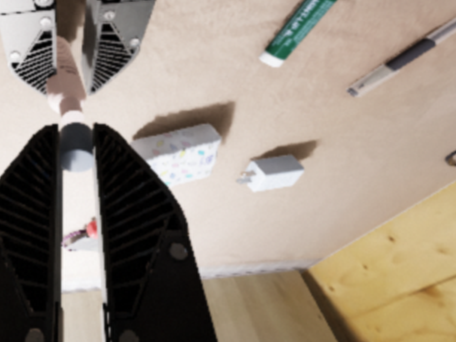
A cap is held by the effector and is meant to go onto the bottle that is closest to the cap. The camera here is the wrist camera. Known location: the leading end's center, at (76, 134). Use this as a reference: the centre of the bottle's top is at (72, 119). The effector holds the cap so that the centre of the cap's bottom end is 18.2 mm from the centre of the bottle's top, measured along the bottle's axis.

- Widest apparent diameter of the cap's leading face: 35 px
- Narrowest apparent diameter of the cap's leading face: 25 px
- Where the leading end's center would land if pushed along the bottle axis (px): (69, 107)
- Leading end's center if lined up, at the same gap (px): (80, 146)
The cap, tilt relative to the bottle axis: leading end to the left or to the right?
Right
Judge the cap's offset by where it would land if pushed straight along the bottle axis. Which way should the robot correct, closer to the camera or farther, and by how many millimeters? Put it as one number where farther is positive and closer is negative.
+8.1 mm
